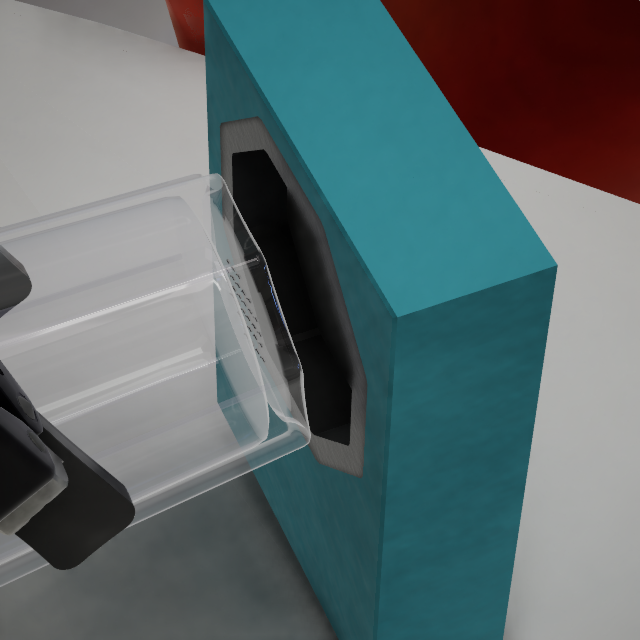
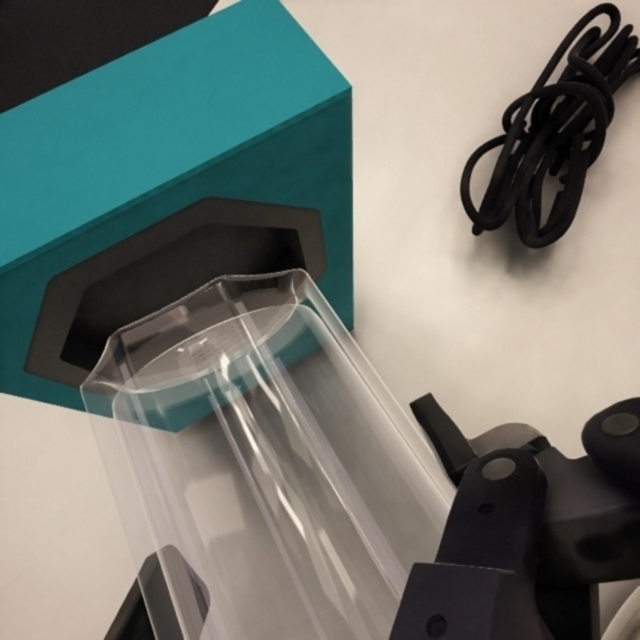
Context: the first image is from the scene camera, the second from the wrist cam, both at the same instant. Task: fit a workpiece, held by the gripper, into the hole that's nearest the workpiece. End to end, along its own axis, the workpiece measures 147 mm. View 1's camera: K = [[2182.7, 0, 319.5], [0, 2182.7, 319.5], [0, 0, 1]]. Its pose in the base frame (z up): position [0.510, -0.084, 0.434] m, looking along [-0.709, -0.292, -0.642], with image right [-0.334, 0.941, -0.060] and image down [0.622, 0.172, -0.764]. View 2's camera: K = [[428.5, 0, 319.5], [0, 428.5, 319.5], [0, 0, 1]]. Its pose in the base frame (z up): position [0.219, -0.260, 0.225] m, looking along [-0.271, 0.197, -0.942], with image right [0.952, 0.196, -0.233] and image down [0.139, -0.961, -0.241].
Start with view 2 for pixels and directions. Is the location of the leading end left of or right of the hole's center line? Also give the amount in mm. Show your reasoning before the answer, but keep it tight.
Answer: Leading end at (208, 336), hole at (200, 311)
Gap along the axis ≈ 7.9 mm
Pushed straight in, it lands at (197, 315)
Its miss has a component of 4.5 px left
Scale that way ≈ 3.48 px/mm
Offset = 4.5 / 3.48 = 1.3 mm
Answer: Left, 1.3 mm

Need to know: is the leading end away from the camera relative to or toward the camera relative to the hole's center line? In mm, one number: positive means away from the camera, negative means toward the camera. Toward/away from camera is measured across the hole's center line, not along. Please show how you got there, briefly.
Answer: View 2: leading end at (208, 336), hole at (200, 311)
View 1: leading end at (255, 305), hole at (289, 297)
Let g be the gap along the axis, d the offset away from view 2's camera, and s the offset to the right in view 2
s ≈ -1.3 mm
In view 2 it looks 7.5 mm out along the axis: 0.88 g + 0.47 d = 7.5
In view 1 it looks -0.6 mm across the axis (down is positive): 0.51 d + 0.86 s = -0.6
Solving: g = 8.0 mm, d = 1.0 mm
Answer: 1.0
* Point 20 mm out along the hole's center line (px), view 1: (209, 322)
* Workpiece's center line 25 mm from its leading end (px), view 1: (154, 341)
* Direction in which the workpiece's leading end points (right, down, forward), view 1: [0.92, -0.34, 0.19]
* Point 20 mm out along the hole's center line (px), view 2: (230, 368)
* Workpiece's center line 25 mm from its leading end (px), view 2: (246, 412)
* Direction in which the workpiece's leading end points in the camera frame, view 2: [-0.49, -0.84, 0.25]
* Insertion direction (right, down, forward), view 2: [-0.50, -0.80, 0.33]
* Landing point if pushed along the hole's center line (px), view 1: (287, 295)
